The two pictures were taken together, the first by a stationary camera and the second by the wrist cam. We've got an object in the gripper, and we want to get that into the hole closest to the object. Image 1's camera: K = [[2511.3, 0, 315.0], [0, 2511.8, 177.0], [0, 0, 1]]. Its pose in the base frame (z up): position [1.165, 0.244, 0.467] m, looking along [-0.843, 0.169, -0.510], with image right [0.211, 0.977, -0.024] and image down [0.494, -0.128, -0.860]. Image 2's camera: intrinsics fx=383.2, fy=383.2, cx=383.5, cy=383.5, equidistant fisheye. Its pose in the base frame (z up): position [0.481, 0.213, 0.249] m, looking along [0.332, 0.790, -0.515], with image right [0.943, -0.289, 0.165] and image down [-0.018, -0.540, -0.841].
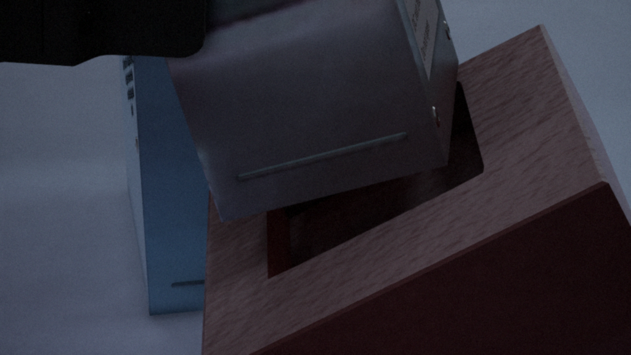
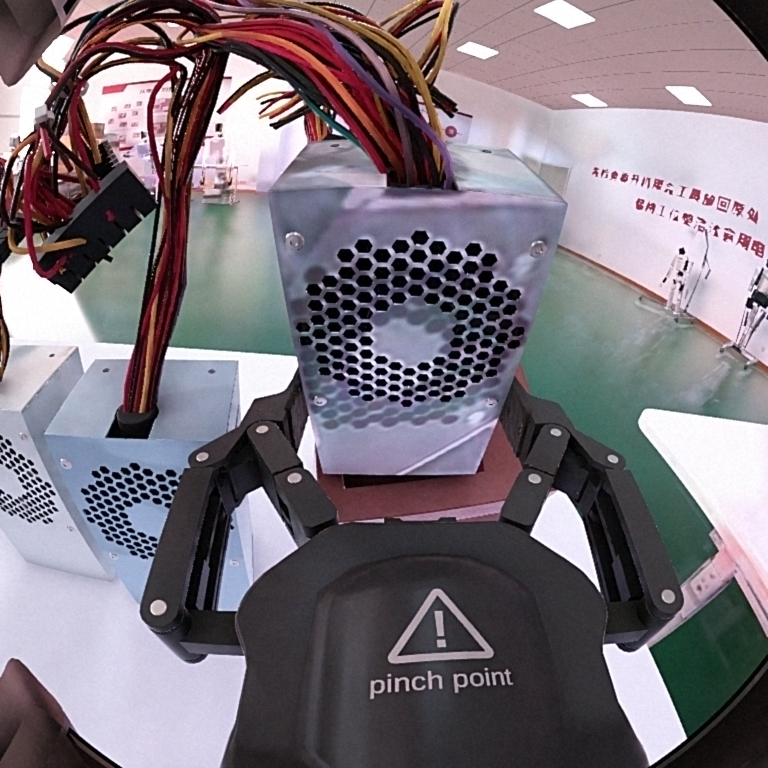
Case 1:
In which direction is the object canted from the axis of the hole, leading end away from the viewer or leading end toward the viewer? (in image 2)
Toward

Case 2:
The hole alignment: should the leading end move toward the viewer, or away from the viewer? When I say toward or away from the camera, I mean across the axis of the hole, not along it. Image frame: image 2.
Away

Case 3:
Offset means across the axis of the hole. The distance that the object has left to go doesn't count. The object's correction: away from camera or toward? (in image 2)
Away from the camera.

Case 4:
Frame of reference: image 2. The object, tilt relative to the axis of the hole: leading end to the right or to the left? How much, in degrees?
Right, 2°

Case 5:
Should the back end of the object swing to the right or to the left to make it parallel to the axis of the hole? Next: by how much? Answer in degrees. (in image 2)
Right, 2°

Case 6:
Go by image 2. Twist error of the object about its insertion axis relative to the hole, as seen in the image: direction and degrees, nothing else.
clockwise 7°

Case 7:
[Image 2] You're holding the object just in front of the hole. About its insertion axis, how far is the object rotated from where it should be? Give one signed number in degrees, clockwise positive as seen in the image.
+7°
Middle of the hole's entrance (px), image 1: [368, 174]
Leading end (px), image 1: [345, 138]
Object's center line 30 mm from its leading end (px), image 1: [314, 42]
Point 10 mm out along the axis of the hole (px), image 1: [352, 144]
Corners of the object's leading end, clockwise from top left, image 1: [255, 115], [458, 61], [447, 165], [221, 223]
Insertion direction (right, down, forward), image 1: [0.46, 0.84, 0.30]
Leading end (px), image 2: [398, 427]
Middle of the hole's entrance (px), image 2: [408, 430]
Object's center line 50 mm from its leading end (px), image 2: [402, 367]
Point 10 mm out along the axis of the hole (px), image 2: [409, 423]
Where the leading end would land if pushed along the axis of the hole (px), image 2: [397, 434]
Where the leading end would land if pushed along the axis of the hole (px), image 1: [362, 169]

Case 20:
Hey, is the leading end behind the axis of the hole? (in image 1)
Yes
